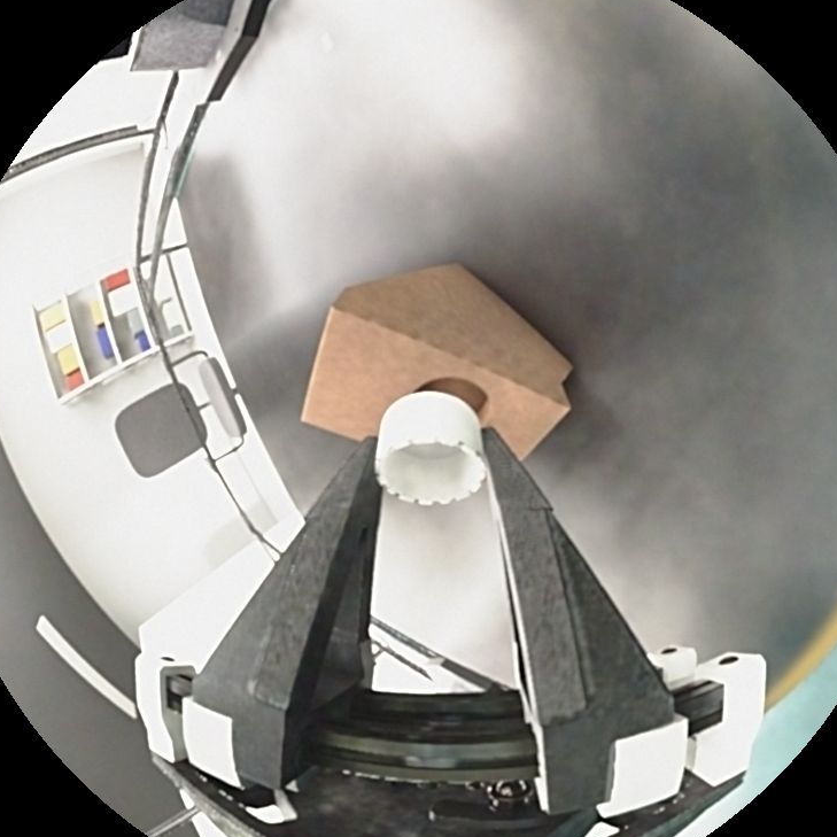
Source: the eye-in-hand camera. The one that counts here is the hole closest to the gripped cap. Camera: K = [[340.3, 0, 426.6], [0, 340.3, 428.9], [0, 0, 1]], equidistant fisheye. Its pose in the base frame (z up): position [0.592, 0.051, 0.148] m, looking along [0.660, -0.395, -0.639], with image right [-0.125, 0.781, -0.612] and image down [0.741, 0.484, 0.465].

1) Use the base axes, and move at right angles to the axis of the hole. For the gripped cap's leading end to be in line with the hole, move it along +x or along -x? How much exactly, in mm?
9.1 mm +x
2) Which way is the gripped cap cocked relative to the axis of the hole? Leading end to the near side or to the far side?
Near side
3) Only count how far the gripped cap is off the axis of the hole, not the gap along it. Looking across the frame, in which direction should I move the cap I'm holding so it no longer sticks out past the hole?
To the right.
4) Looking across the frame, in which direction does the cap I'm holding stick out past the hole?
To the left.
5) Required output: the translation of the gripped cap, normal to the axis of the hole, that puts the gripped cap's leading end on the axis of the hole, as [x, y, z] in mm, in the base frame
[9.1, 5.6, -4.5]
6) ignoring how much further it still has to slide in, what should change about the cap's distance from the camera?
make it farther
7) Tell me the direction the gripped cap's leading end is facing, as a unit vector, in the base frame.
[-0.09, -0.60, -0.79]
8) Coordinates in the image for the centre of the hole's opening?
[449, 411]
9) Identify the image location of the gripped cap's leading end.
[431, 427]
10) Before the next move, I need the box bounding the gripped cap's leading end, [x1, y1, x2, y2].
[383, 390, 478, 457]
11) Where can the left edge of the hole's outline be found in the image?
[407, 409]
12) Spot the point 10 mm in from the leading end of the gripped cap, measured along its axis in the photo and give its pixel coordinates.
[430, 452]
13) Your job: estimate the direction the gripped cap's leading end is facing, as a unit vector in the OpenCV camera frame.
[0.02, -0.73, 0.69]
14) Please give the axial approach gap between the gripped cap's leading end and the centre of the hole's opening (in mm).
19.4
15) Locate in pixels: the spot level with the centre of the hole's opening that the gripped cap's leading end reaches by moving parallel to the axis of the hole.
[433, 389]
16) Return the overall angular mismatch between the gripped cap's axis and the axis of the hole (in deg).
3
